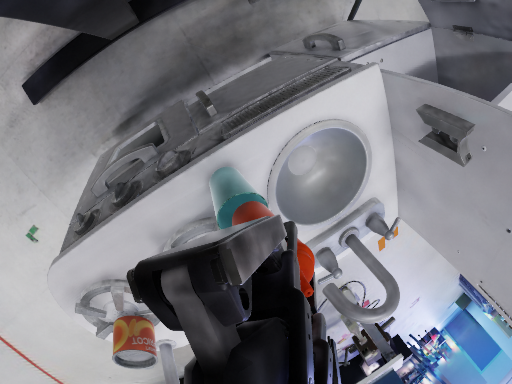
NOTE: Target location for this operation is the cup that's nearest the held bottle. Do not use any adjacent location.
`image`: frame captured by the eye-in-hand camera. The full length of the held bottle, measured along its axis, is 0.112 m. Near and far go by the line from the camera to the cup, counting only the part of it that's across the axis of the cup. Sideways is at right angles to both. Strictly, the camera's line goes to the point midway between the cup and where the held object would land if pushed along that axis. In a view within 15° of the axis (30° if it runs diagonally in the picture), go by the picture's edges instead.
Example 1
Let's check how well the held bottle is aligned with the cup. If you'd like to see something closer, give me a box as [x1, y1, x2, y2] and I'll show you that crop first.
[170, 180, 360, 370]
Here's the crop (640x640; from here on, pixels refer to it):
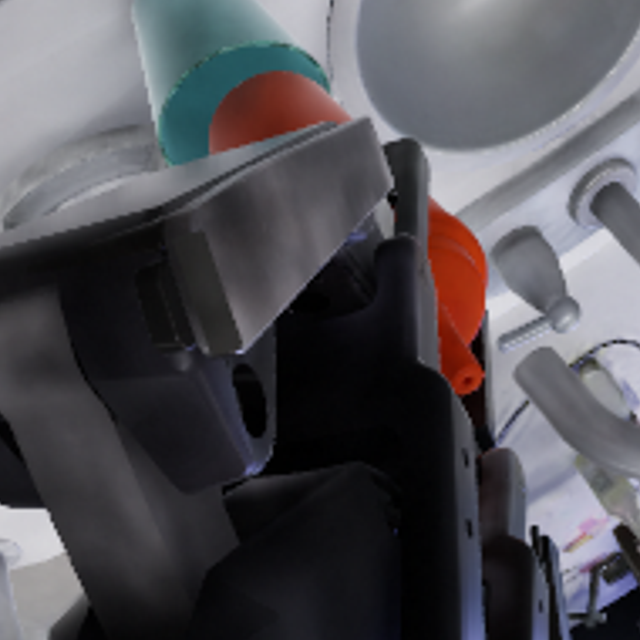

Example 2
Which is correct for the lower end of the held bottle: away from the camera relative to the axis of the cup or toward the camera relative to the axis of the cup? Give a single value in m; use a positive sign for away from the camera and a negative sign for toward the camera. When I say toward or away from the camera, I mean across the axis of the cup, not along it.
0.0022

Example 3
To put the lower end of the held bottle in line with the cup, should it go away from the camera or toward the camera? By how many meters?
0.0022 m toward

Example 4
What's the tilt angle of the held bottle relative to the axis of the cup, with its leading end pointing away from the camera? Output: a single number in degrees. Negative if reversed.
15

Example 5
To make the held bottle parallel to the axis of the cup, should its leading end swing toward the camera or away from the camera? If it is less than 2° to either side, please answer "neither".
toward

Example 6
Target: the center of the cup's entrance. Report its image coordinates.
[247, 120]

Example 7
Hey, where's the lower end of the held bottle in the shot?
[273, 133]

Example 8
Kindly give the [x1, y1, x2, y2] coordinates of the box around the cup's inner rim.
[162, 44, 328, 188]

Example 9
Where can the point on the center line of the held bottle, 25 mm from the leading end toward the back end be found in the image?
[300, 170]

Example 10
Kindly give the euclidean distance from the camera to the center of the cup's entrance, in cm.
23.4 cm

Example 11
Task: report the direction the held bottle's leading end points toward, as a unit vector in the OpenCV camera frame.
[-0.28, -0.25, 0.93]

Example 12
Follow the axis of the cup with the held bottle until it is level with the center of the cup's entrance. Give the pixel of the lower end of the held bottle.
[264, 118]
